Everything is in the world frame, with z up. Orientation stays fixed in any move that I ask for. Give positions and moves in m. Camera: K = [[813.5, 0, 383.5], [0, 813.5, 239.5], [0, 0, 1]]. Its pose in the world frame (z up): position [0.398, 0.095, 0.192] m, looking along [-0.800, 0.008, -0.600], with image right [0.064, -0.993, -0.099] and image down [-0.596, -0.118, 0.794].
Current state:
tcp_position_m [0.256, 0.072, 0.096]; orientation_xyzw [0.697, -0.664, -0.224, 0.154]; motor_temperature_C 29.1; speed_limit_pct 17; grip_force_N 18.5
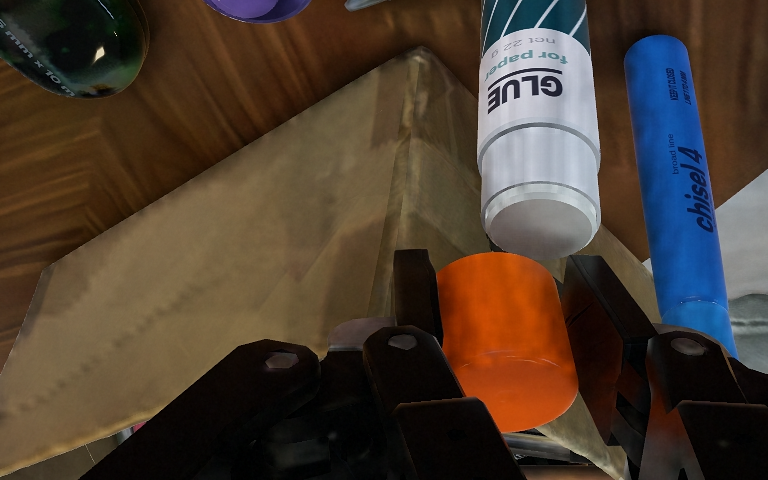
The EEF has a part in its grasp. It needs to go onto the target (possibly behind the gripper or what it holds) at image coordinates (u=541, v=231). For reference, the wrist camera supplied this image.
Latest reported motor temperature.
29.1 C
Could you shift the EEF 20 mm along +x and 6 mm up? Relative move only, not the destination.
[0.020, 0.000, 0.006]
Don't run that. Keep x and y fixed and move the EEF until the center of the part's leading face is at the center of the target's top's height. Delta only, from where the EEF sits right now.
[0.000, 0.000, -0.011]
